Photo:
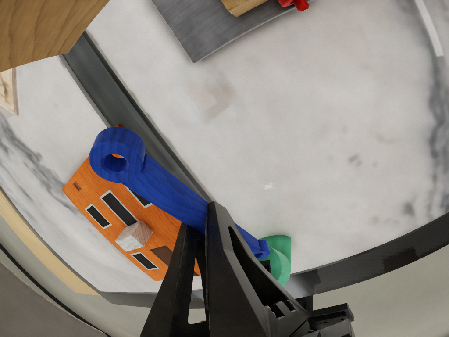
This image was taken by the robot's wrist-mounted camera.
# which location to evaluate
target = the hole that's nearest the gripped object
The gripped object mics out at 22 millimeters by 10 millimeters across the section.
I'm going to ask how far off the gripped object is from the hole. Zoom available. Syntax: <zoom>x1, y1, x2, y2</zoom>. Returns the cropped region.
<zoom>210, 200, 310, 300</zoom>
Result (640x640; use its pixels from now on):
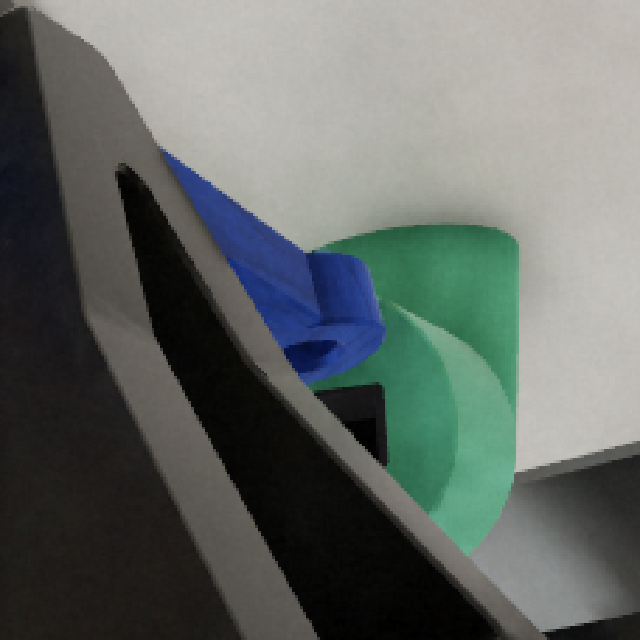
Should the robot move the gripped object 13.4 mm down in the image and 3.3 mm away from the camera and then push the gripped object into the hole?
Not yet. Swing the gripped object's rear end 4° down in the image and 4° toward the camera, pivoting on its leading end. Turn it 12° clockwise, as seen from its rear end. Then make that move, and guide it straight in.
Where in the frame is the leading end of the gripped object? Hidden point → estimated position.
(325, 342)
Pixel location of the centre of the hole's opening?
(298, 436)
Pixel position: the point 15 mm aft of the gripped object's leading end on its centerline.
(279, 315)
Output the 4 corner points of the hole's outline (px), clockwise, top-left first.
(221, 408), (373, 387), (378, 464), (225, 481)
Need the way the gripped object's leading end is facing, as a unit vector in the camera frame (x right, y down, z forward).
[0.51, 0.54, 0.67]
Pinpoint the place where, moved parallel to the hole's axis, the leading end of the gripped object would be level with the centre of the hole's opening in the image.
(350, 353)
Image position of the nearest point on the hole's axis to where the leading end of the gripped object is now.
(271, 429)
